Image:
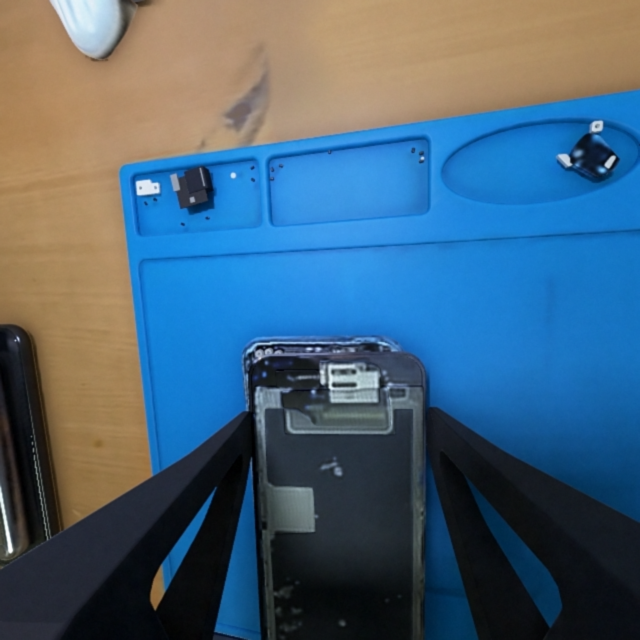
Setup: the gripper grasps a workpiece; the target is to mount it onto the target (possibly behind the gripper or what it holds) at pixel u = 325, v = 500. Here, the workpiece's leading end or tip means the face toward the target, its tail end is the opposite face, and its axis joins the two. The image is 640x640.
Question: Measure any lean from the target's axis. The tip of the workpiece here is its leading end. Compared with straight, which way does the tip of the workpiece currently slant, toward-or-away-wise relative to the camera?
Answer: Away from the camera

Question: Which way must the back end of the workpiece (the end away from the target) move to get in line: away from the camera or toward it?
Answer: Away from the camera

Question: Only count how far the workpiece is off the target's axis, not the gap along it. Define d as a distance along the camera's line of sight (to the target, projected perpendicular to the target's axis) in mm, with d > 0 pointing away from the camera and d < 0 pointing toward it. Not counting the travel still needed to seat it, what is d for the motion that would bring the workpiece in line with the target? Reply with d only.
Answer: -2

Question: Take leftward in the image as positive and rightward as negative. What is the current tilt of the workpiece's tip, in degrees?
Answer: 8°

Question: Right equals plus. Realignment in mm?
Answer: -7 mm

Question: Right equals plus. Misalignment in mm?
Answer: 7 mm
